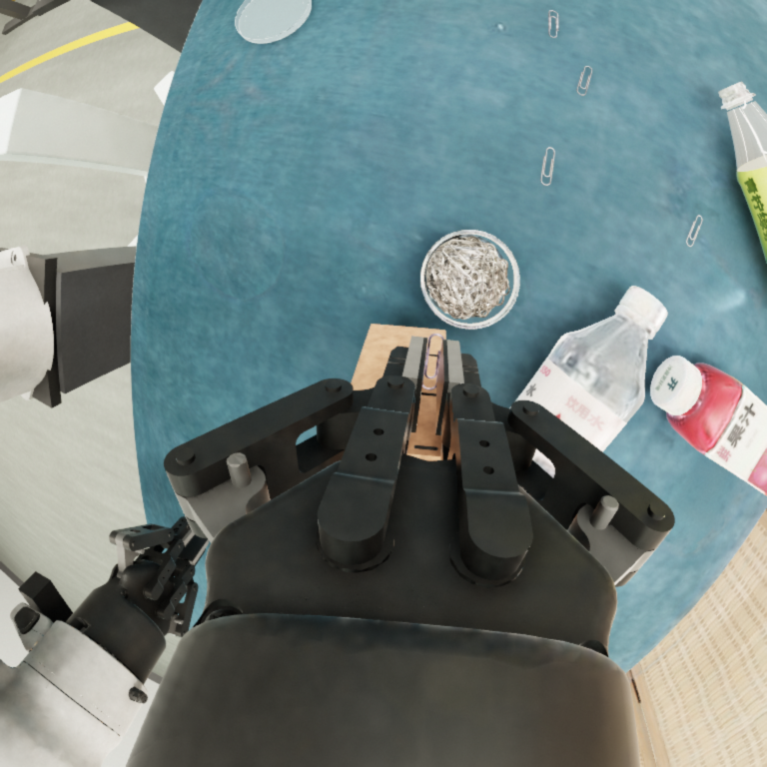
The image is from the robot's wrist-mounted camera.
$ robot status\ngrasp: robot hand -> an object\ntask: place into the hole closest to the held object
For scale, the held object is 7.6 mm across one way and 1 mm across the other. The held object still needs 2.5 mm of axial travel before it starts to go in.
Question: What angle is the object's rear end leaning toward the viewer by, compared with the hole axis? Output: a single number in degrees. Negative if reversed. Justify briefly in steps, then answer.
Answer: If it were straight, the object would be seen about 53° from end-on
It's seen about 52° from end-on
Its rear end leans 53 - 52 = 1° toward the viewer, so its leading end points away from the viewer
So: 1
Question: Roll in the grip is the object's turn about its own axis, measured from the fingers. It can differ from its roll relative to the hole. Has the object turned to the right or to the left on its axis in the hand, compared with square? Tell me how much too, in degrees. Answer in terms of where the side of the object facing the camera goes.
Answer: 1 deg right
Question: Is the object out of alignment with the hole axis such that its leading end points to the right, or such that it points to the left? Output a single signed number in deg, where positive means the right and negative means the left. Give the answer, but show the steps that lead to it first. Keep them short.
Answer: Leading end at [428, 389]
20 mm back along its center line: [433, 351]
If it were straight, that would be at [432, 351]
The difference has a component of 0.8 px to the right
At about 2.41 px/mm, that's 0.8 / 2.41 = 0.3 mm
Its rear end leans asin(0.3 / 20) = 1° that way, so its leading end points to the left
So: -1
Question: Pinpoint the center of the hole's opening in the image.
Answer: [429, 394]
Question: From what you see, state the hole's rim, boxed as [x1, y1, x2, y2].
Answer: [420, 392, 438, 396]
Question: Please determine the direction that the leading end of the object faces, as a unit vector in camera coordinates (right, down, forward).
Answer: [-0.04, 0.80, 0.60]
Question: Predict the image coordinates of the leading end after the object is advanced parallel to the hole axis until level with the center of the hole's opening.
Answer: [428, 394]
